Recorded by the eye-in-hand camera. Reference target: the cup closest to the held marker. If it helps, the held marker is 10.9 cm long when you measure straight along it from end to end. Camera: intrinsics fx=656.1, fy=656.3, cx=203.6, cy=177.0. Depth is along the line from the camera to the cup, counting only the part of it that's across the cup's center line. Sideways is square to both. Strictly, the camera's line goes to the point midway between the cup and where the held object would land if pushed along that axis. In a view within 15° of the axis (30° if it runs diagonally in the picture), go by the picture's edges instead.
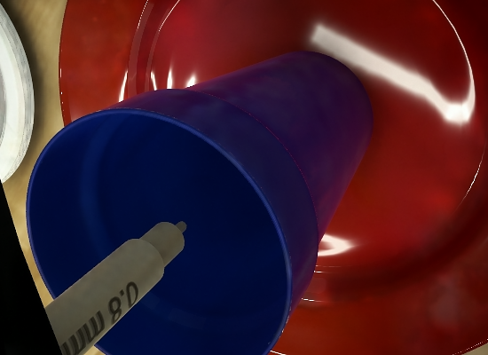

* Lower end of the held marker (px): [184, 224]
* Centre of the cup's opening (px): [147, 255]
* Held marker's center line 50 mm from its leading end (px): [61, 333]
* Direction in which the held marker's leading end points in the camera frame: [0.43, -0.35, 0.83]
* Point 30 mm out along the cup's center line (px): [87, 308]
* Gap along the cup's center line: 12.9 mm
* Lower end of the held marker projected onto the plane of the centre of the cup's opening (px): [206, 204]
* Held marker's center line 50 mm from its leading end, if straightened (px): [60, 332]
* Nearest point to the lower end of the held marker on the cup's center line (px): [123, 276]
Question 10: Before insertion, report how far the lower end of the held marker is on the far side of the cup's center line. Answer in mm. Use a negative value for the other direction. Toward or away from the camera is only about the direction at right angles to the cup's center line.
-27.8
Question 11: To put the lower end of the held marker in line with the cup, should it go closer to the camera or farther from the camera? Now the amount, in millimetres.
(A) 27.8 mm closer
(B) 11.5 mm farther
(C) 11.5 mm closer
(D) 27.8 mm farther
D
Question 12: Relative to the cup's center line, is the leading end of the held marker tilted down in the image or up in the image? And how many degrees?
0 degrees
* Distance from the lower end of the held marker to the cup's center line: 27.8 mm
